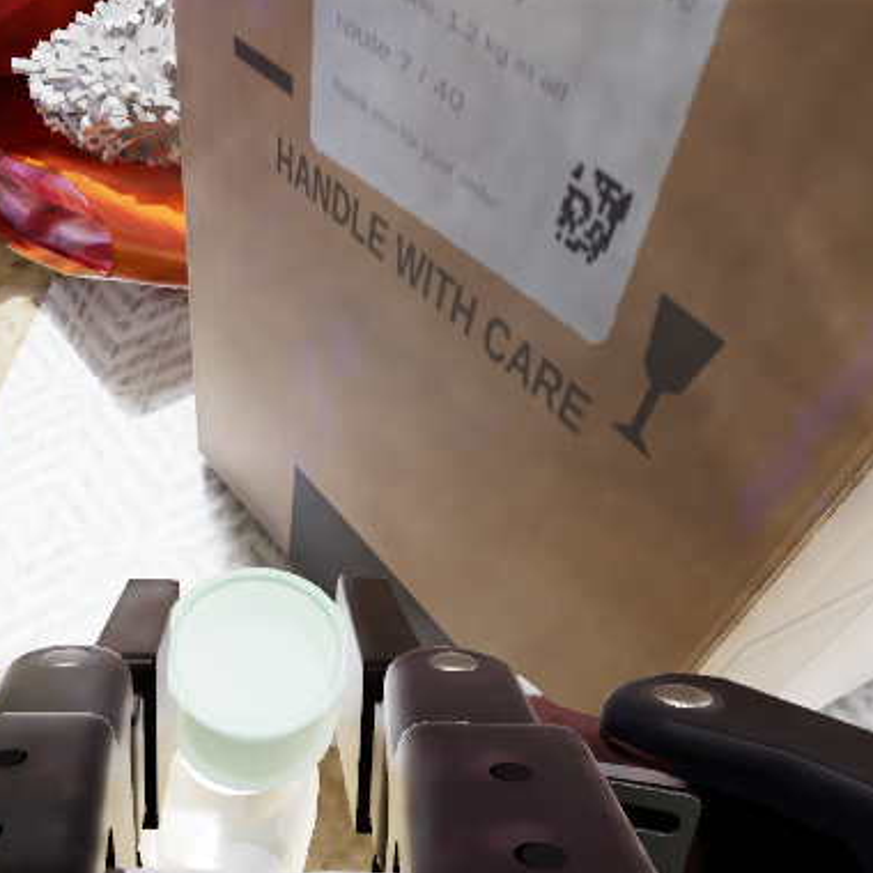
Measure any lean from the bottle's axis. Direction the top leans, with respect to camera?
Toward the camera.
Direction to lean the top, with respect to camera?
Away from the camera.
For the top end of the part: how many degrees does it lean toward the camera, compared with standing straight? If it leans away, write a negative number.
+4°
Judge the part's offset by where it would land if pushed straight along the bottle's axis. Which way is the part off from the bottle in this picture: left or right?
right
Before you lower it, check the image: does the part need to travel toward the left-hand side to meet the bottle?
Yes
